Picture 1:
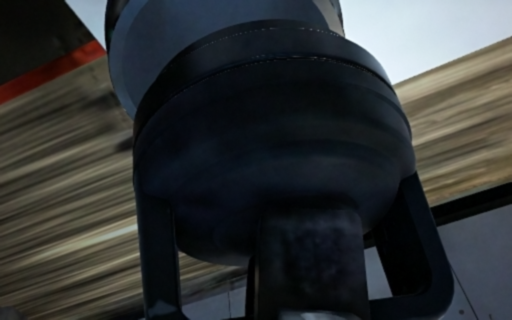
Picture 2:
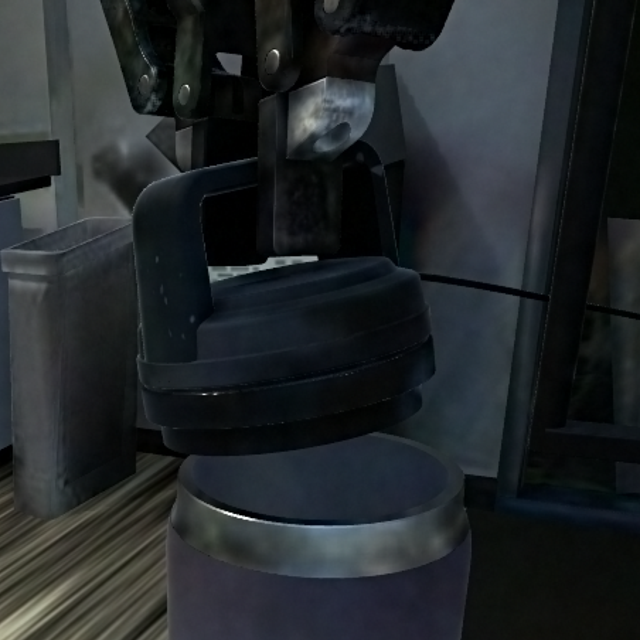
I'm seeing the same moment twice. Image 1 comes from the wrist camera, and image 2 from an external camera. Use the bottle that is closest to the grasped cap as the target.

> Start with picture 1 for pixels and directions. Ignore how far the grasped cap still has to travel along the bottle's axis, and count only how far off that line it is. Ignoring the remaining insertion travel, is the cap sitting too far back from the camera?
Yes.
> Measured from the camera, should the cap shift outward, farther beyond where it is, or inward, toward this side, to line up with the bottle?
Inward
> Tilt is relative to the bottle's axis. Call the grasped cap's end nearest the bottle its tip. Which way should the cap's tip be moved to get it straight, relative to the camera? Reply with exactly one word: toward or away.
away
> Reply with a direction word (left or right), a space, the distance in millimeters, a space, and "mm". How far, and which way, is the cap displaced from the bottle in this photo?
right 7.4 mm
